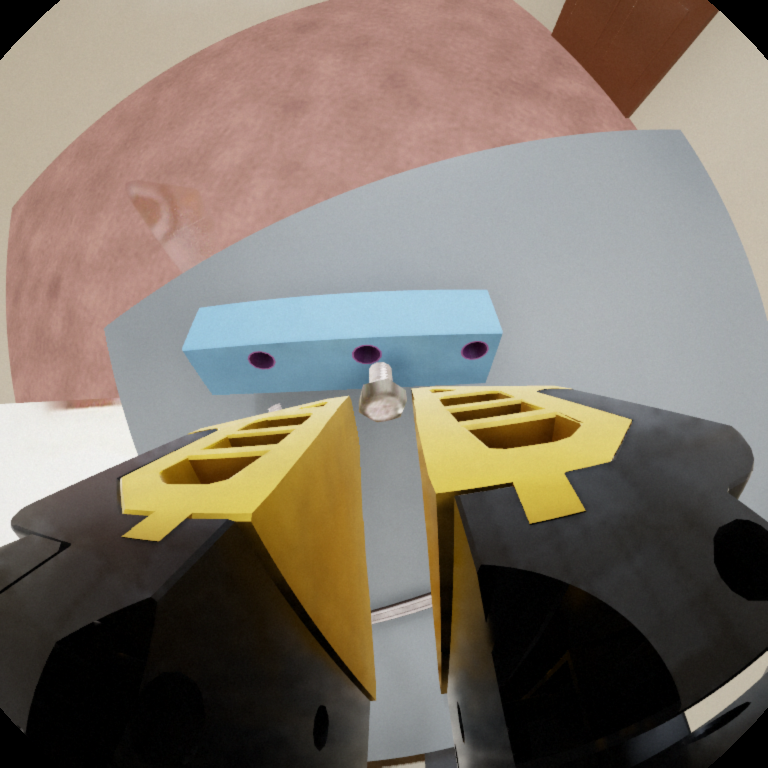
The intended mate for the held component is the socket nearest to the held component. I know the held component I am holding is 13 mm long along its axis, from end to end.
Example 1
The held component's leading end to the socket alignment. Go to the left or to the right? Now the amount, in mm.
3 mm left

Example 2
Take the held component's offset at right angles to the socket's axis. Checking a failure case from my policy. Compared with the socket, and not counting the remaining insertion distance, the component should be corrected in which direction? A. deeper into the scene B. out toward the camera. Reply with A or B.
B

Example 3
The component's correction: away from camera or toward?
Toward the camera.

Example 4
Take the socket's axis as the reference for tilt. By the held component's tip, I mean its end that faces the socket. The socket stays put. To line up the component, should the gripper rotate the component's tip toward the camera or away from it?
Rotate the tip 10° toward the camera.
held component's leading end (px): (380,370)
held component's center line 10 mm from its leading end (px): (382,399)
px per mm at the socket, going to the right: 3.9
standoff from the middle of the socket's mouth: 3 mm
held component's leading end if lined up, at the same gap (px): (366,362)
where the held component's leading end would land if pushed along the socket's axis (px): (379,362)
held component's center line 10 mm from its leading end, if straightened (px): (381,403)
